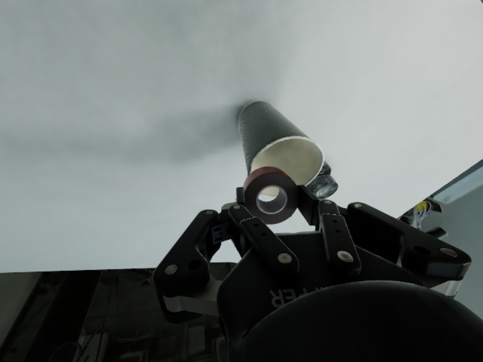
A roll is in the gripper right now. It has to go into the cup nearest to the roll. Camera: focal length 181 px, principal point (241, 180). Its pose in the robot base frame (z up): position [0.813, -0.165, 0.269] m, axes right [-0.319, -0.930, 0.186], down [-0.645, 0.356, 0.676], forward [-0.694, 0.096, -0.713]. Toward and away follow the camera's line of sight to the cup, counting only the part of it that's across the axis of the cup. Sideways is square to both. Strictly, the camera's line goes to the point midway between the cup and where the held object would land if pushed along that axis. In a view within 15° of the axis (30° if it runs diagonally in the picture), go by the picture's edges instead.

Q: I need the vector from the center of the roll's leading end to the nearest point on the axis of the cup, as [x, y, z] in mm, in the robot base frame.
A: [-0.5, -27.6, 0.0]

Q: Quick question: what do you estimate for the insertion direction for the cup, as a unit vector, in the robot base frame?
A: [0.00, 0.00, -1.00]

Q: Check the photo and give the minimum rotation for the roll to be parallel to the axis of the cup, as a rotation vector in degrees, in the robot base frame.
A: [-1, -27, 0]

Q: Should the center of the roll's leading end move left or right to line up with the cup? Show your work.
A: Leading end at (267, 190), cup at (286, 170)
Gap along the axis ≈ 18.0 mm
Pushed straight in, it lands at (262, 179)
Its miss has a component of 24.6 px left
Scale that way ≈ 0.9 px/mm
Offset = 24.6 / 0.9 = 27.3 mm
So: Right

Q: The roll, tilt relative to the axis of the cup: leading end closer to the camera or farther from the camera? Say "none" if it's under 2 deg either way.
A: Farther

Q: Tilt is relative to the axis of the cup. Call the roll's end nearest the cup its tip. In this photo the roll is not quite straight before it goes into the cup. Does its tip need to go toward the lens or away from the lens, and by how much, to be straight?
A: Toward the lens, 27°
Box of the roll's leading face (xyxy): [242, 166, 291, 212]
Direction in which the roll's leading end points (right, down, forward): [-0.03, -0.30, 0.95]
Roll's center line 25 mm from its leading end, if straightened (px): (274, 209)
